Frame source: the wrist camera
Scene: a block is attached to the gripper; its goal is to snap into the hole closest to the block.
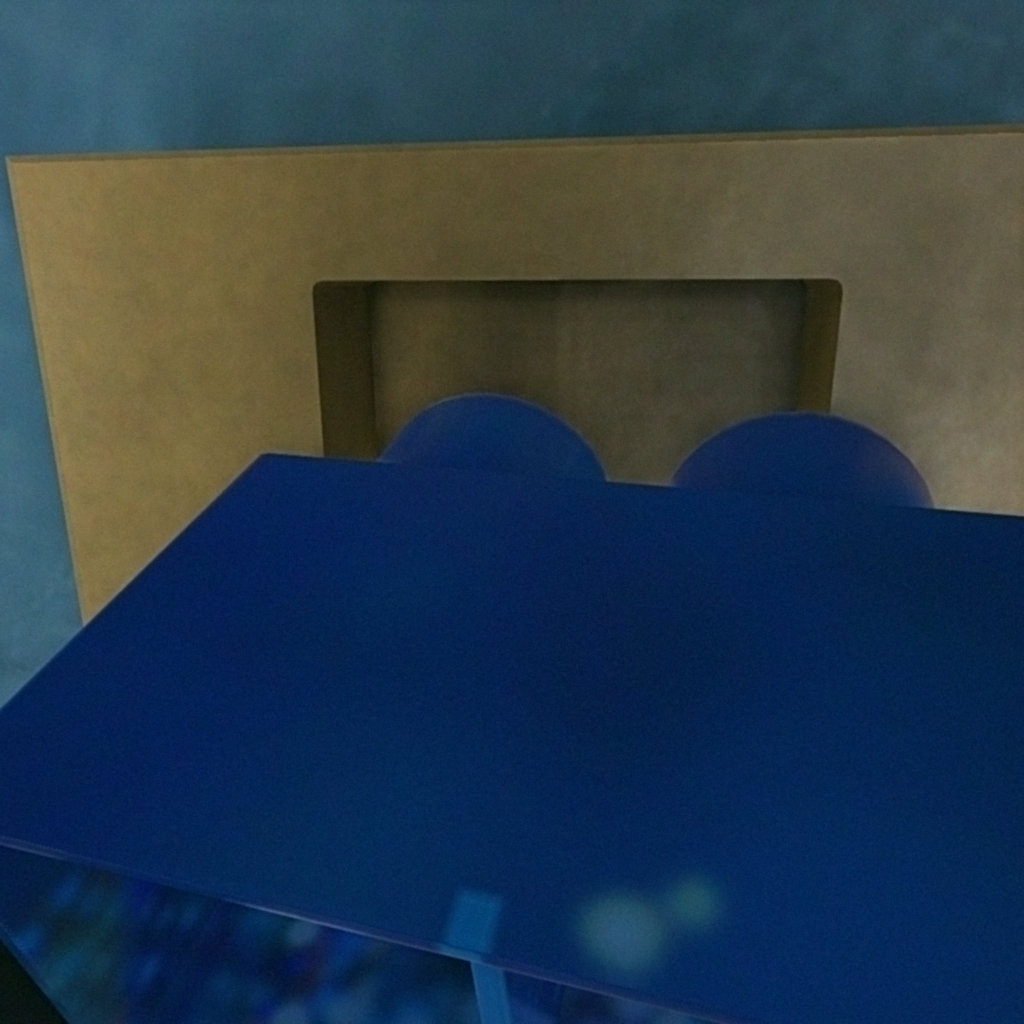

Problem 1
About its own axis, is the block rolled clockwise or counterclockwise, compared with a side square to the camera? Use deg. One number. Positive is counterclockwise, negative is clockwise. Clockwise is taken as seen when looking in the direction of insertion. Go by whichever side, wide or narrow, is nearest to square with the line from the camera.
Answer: 8
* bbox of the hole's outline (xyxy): [311, 278, 844, 770]
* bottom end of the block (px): (637, 608)
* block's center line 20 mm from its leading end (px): (610, 734)
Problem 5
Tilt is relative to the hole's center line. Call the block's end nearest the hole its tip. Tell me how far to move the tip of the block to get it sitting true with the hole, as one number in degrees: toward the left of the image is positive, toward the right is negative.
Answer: 4°
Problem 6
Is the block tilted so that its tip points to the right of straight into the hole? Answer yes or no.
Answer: yes
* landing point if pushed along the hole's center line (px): (638, 575)
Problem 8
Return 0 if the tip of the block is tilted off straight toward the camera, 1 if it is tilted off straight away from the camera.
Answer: 0
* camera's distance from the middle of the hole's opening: 10.9 cm
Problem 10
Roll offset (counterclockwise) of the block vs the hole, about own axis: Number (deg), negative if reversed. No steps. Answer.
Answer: 0
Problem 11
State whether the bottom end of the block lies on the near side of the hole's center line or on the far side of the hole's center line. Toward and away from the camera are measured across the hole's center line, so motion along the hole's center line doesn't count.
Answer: far side
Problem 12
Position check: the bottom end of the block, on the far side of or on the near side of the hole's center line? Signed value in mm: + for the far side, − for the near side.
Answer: 3.7
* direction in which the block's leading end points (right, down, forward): [0.26, -0.56, 0.79]
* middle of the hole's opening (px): (560, 534)
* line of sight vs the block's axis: 41°
